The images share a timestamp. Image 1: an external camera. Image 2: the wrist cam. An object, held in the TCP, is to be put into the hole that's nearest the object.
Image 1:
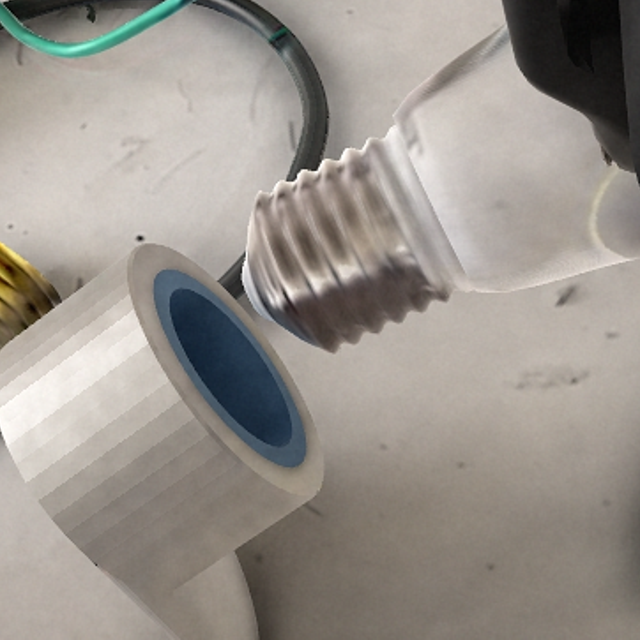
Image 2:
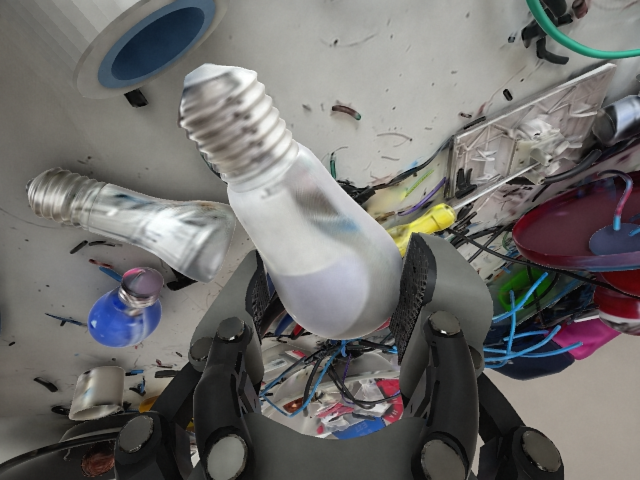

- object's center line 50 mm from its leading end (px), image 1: [547, 154]
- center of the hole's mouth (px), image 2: [160, 46]

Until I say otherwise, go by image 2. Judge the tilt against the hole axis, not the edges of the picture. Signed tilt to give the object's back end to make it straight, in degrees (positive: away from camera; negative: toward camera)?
-12°

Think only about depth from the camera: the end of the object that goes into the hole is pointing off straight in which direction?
Toward the camera

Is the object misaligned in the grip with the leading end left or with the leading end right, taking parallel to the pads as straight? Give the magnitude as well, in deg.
left, 24 degrees
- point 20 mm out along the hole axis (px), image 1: [333, 295]
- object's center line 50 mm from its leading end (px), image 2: [290, 205]
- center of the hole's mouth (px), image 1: [232, 366]
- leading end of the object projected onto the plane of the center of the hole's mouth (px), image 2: [166, 30]
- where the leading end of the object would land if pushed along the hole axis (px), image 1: [203, 330]

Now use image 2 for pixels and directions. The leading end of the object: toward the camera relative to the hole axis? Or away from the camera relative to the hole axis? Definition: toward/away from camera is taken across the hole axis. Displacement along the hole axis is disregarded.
toward

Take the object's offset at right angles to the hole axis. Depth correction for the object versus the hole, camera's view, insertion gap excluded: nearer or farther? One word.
farther
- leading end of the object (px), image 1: [251, 295]

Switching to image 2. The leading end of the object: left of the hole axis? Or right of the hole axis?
right

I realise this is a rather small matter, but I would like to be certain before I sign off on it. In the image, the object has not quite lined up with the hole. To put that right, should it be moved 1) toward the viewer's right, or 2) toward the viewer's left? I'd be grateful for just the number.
2
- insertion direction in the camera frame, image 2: [-0.53, -0.71, -0.46]
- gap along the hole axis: 9.7 mm
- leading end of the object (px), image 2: [195, 69]
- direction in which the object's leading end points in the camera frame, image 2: [-0.44, -0.64, -0.63]
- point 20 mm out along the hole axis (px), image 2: [213, 115]
